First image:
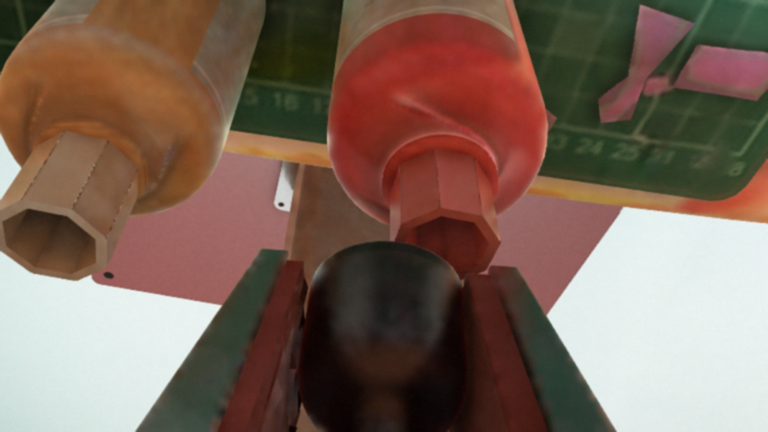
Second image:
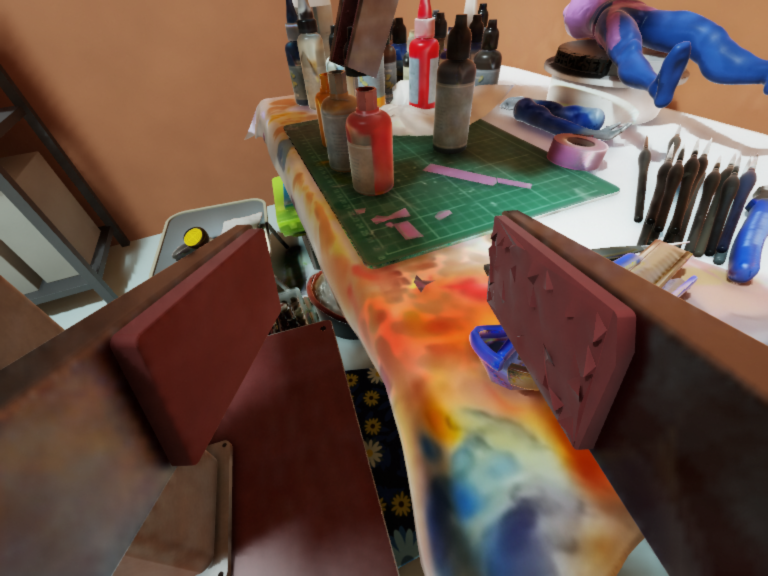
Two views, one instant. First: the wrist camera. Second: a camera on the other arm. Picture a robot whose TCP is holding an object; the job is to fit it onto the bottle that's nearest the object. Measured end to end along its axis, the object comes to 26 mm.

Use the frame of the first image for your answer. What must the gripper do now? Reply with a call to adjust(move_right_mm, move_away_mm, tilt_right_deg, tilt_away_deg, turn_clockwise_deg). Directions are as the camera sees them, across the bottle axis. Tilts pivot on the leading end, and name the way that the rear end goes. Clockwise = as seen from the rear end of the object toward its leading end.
adjust(7.8, 0.4, 2, 1, 0)
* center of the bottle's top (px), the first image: (445, 248)
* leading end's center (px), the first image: (386, 292)
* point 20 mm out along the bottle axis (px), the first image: (456, 377)
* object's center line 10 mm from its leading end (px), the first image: (383, 359)
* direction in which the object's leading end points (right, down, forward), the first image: [0.04, -0.67, 0.74]
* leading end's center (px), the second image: (359, 74)
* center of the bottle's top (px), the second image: (365, 88)
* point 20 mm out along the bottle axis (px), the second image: (363, 54)
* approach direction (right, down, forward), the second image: [0.05, 0.71, 0.70]
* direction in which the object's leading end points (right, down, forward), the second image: [0.05, 0.73, 0.68]
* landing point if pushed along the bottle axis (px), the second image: (360, 86)
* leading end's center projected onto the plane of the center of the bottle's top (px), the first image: (386, 248)
